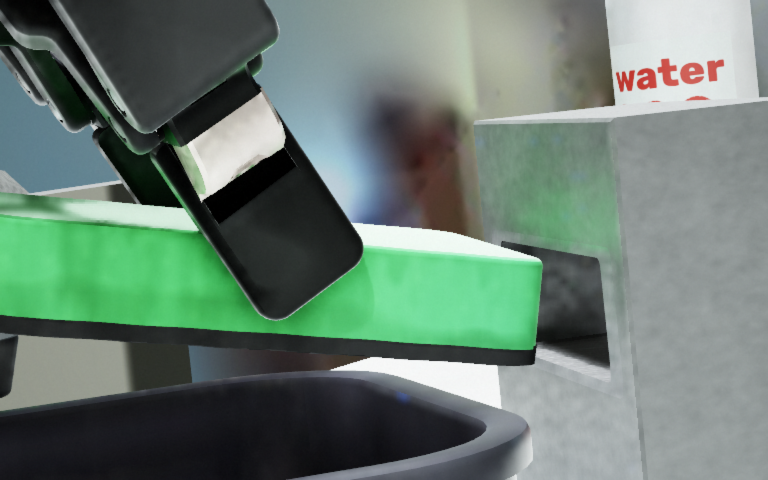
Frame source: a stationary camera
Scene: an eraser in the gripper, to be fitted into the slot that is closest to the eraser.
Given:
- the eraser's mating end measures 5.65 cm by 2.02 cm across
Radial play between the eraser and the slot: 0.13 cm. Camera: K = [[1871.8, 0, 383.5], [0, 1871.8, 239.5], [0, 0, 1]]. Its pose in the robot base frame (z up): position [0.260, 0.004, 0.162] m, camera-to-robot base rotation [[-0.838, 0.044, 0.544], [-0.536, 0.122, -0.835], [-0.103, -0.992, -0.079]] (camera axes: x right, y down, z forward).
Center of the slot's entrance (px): (551, 306)
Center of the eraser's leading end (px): (497, 295)
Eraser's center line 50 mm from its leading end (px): (255, 277)
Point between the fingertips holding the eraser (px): (280, 282)
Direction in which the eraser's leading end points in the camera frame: [0.94, 0.08, 0.33]
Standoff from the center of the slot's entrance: 8 mm
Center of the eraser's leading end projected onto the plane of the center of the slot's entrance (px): (533, 290)
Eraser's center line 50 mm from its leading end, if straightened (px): (251, 328)
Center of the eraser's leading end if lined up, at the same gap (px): (514, 311)
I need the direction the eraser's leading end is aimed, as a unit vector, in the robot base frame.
[-0.61, -0.77, -0.20]
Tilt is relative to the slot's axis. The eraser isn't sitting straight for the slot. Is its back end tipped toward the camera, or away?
Toward
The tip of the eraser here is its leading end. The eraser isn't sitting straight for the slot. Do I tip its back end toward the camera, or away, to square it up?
Away
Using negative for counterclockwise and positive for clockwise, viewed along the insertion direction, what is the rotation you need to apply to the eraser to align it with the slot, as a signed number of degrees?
-3°
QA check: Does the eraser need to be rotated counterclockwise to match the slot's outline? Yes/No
Yes
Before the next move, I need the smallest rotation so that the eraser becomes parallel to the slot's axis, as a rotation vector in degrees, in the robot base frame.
[-8, 8, -5]
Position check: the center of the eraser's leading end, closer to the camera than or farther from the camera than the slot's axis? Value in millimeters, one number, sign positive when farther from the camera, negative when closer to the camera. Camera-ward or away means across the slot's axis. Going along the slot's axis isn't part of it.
10
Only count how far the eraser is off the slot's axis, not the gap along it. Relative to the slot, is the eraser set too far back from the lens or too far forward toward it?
Too far back from the lens, 10 mm.
